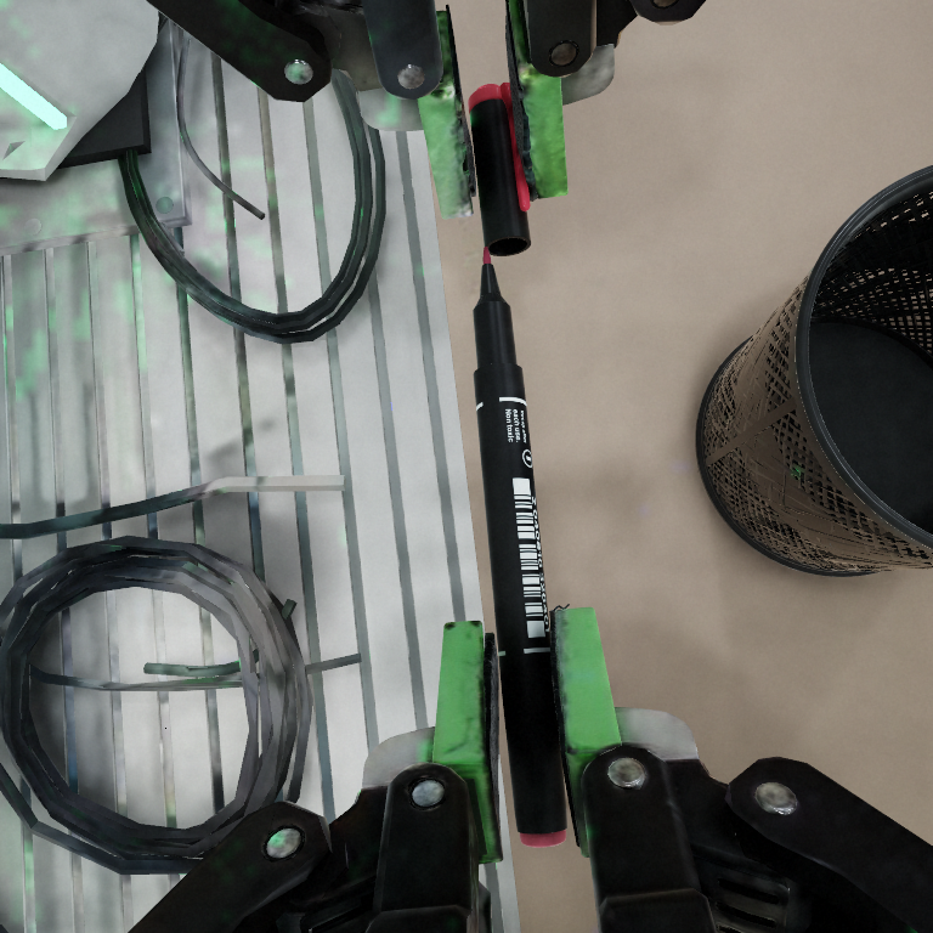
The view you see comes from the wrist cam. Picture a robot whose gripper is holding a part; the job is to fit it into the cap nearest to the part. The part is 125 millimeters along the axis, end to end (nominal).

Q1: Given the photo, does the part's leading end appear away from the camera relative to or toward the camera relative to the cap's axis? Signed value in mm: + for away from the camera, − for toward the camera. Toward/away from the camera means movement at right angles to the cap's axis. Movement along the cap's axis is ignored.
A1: -2.5
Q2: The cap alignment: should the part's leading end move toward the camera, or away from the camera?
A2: away
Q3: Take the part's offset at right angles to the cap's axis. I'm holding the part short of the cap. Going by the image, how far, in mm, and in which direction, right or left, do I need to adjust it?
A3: 5.1 mm, right
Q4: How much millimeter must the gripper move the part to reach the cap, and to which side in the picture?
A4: 5.1 mm to the right
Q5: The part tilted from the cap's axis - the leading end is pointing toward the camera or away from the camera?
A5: away
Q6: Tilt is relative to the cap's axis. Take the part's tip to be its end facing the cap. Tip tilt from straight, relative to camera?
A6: 8° away from the camera.
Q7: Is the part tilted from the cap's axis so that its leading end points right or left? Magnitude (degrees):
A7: right, 1 degree
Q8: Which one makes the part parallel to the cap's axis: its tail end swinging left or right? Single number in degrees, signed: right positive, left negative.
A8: 1
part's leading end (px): [485, 246]
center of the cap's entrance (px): [507, 246]
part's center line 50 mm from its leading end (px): [506, 456]
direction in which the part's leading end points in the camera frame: [-0.08, -0.96, 0.27]
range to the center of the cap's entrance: 18.7 cm
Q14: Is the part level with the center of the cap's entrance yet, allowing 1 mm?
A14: yes
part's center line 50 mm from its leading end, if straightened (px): [511, 462]
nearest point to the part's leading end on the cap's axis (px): [508, 248]
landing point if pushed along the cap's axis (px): [485, 245]
